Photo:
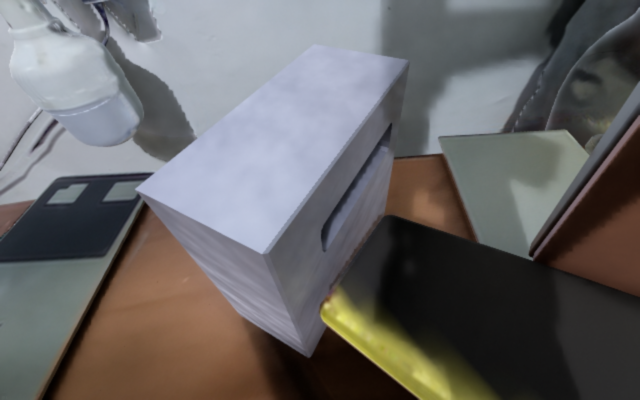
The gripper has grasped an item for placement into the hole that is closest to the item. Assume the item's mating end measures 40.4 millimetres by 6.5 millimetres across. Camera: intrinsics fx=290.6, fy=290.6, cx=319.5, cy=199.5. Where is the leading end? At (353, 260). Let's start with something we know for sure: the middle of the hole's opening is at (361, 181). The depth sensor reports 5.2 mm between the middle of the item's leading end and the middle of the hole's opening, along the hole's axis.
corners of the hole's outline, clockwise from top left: (393, 119), (388, 149), (323, 256), (320, 230)
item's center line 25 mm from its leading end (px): (439, 305)
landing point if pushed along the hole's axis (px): (337, 253)
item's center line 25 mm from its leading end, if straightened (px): (441, 300)
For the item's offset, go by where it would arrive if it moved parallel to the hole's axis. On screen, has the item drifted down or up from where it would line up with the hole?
Down
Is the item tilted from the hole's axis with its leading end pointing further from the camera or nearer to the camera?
further
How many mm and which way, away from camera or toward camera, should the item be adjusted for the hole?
5 mm toward the camera.
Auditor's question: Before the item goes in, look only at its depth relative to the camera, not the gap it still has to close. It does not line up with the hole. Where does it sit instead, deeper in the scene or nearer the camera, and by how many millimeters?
Deeper in the scene, 5 mm
